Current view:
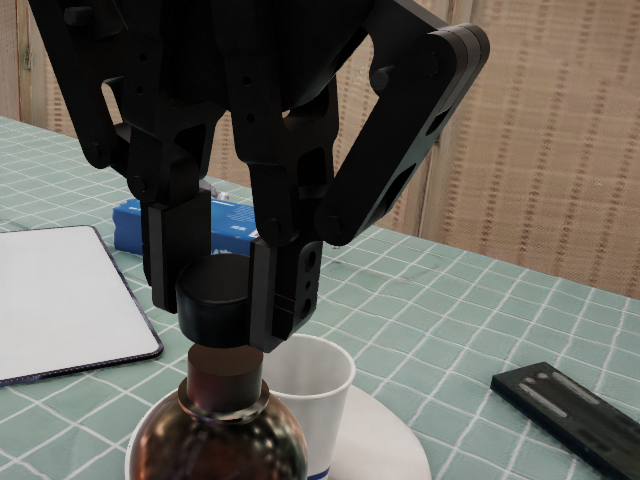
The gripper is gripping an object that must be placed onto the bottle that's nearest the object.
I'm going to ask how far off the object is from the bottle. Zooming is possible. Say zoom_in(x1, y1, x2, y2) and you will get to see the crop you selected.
zoom_in(130, 200, 330, 400)
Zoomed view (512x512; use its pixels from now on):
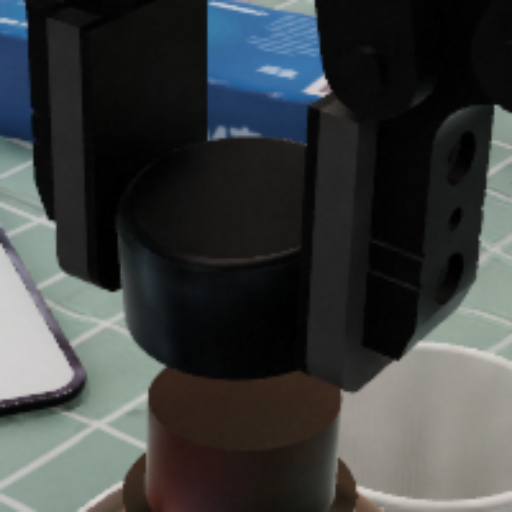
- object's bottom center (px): (247, 303)
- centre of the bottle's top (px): (245, 395)
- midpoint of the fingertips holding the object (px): (248, 257)
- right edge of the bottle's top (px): (342, 398)
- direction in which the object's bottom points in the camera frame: [-0.02, 0.86, 0.51]
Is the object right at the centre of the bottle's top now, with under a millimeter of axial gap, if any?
no
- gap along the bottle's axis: 13.8 mm
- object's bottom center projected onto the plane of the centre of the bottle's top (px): (243, 396)
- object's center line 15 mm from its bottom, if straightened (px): (252, 196)
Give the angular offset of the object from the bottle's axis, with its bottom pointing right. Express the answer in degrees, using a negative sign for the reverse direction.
5
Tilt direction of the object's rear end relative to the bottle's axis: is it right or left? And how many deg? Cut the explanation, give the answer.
left, 5°
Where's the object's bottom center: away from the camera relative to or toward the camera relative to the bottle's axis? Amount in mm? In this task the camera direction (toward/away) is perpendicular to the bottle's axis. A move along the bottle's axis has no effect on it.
toward, 0.2 mm
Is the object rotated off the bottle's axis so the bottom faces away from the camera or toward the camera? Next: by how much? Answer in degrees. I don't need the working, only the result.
away, 8°
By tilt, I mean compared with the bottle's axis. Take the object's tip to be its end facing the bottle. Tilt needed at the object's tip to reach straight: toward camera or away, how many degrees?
Toward, 8°
